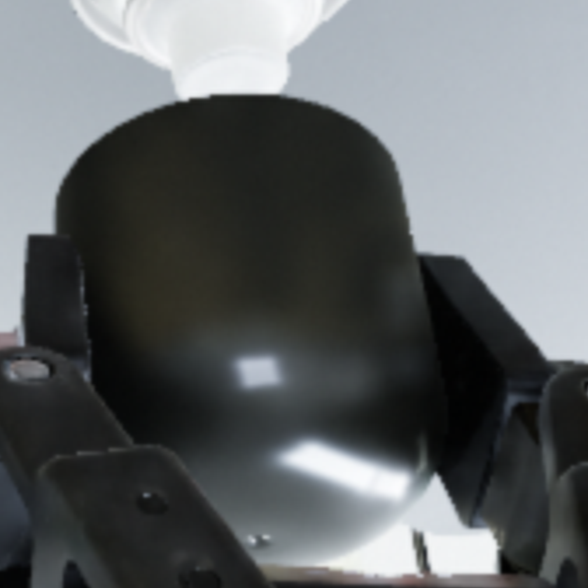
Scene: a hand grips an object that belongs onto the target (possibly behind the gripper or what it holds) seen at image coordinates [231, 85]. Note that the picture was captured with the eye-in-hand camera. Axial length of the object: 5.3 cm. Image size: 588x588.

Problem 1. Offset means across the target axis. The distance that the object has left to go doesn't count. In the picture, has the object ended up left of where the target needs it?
Yes
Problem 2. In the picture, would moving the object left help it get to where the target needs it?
No
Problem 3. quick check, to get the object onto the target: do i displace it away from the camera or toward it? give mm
toward the camera, 3 mm
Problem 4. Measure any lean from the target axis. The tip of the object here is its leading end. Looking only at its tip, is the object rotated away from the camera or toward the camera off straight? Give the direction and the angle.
Away from the camera, 12.2°
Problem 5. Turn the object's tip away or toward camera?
toward
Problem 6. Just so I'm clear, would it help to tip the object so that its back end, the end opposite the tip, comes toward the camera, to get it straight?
No
